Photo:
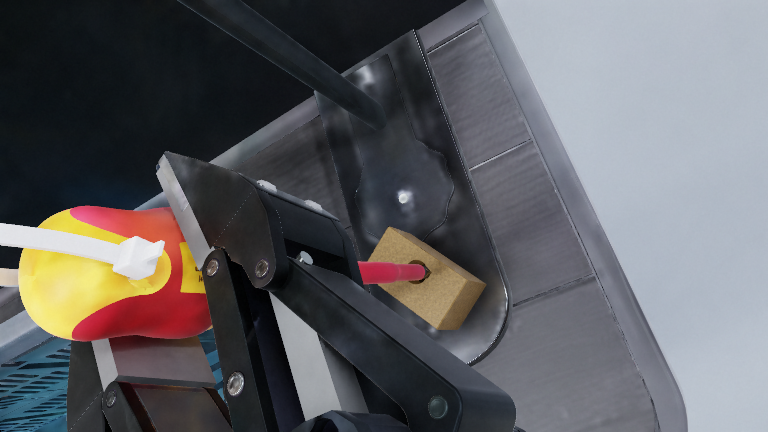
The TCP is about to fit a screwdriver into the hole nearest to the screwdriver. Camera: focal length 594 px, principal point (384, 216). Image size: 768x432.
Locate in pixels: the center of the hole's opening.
(416, 272)
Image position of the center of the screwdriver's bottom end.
(430, 272)
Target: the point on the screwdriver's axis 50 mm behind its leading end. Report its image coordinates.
(387, 273)
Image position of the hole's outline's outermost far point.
(405, 269)
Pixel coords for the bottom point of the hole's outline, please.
(413, 284)
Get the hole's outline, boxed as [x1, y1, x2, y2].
[404, 259, 427, 284]
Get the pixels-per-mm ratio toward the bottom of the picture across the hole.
2.0
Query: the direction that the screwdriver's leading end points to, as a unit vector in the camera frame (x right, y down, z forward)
[0.44, 0.08, 0.89]
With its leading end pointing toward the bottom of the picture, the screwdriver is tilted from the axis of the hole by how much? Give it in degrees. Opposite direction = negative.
-5
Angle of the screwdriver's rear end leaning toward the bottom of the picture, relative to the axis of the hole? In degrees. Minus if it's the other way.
5
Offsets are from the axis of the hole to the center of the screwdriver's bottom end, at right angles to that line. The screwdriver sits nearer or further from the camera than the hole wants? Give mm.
Nearer, 8.1 mm.
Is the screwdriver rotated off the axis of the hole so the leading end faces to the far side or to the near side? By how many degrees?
far side, 1 degree
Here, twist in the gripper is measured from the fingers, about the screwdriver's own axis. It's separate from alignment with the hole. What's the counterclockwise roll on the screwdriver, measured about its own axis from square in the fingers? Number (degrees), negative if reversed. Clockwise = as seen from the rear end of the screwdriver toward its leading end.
5
